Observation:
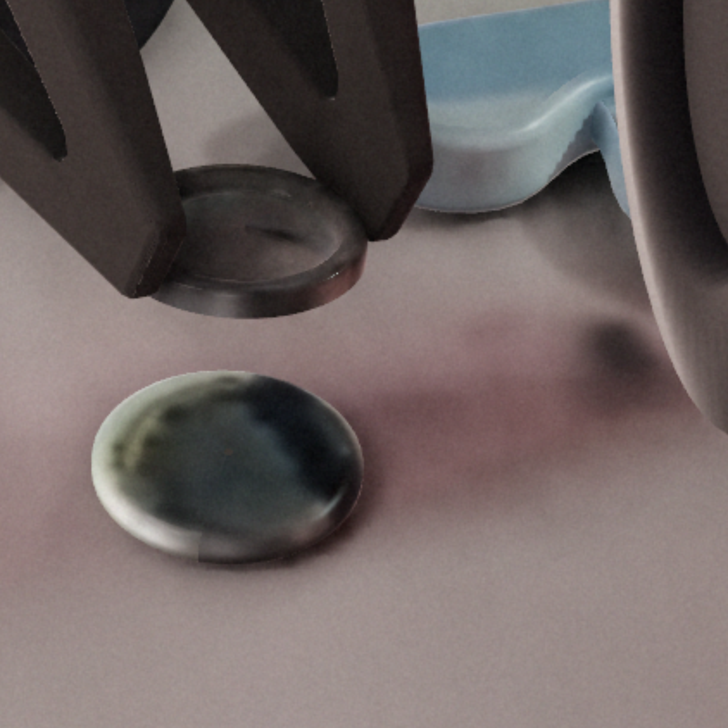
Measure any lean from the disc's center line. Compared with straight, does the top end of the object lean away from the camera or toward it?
away
